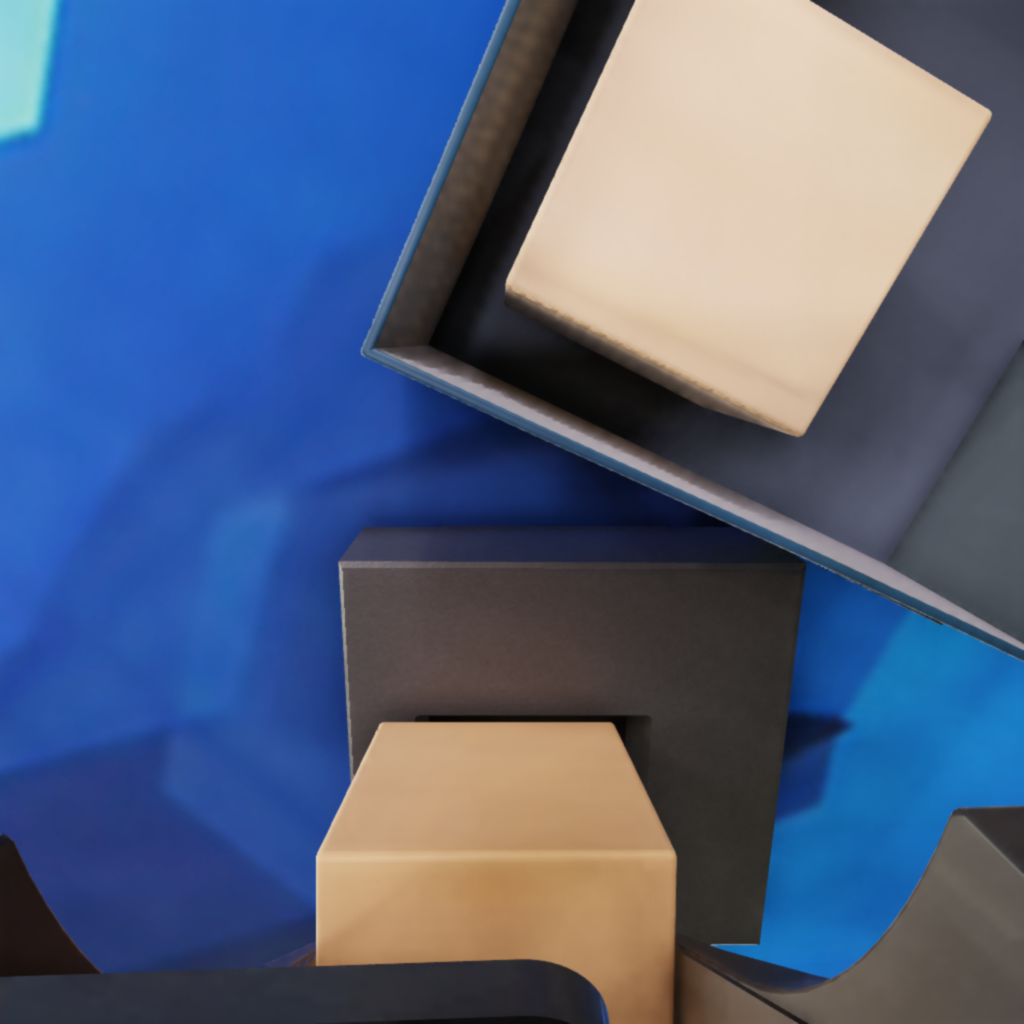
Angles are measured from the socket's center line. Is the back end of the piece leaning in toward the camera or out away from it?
toward

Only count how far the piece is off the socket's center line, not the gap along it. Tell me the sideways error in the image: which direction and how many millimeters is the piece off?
Left, 9.3 mm

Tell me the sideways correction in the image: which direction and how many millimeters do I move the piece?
Right, 9.3 mm

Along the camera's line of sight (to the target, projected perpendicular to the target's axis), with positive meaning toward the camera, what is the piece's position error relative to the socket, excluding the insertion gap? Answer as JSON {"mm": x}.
{"mm": 3.8}

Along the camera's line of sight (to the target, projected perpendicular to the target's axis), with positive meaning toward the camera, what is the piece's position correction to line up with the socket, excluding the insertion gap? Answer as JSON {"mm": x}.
{"mm": -3.8}
